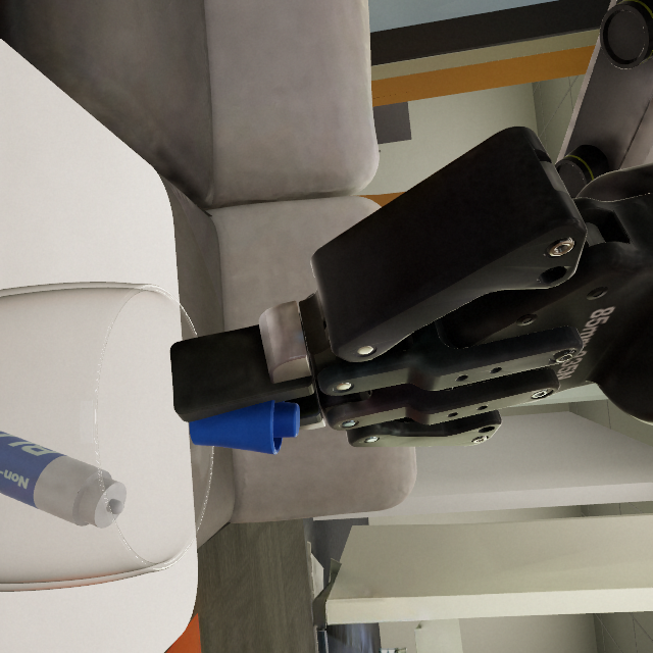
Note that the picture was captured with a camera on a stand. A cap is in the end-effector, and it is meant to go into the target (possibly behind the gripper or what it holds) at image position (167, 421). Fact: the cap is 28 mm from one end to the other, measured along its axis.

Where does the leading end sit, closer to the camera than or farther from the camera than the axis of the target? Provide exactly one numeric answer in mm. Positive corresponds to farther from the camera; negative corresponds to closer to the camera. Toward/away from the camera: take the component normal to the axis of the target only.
-5.2

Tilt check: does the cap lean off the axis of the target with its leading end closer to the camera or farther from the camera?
Closer

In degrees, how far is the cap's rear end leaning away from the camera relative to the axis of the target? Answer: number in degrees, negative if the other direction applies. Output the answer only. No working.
3

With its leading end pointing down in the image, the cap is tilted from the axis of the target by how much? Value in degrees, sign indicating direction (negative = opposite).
-6

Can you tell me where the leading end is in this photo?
(198, 417)

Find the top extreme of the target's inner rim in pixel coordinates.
(161, 291)

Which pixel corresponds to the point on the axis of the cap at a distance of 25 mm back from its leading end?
(285, 419)

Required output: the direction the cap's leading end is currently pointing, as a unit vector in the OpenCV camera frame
[-0.99, -0.02, 0.10]

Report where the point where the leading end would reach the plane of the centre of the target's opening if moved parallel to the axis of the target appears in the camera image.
(160, 420)

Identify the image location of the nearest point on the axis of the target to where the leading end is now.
(204, 418)

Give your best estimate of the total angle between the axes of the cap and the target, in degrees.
7°
